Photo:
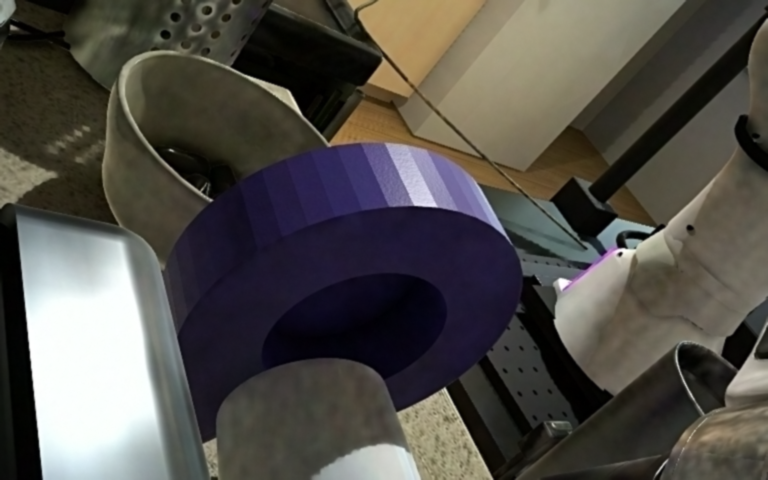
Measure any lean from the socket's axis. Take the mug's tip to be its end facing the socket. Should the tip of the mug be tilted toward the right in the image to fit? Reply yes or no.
no

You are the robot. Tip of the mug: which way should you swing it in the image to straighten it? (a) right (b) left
b

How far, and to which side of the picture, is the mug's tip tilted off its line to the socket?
4° to the right

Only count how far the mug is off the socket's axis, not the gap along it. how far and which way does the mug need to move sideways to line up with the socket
30 mm right

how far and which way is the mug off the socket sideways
30 mm left

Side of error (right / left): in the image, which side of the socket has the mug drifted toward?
Left

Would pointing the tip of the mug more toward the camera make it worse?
Yes

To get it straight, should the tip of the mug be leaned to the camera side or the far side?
Lean it 2° to the far side.

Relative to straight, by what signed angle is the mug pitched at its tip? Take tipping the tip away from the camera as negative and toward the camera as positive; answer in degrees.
+2°

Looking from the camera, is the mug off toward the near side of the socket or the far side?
Far side
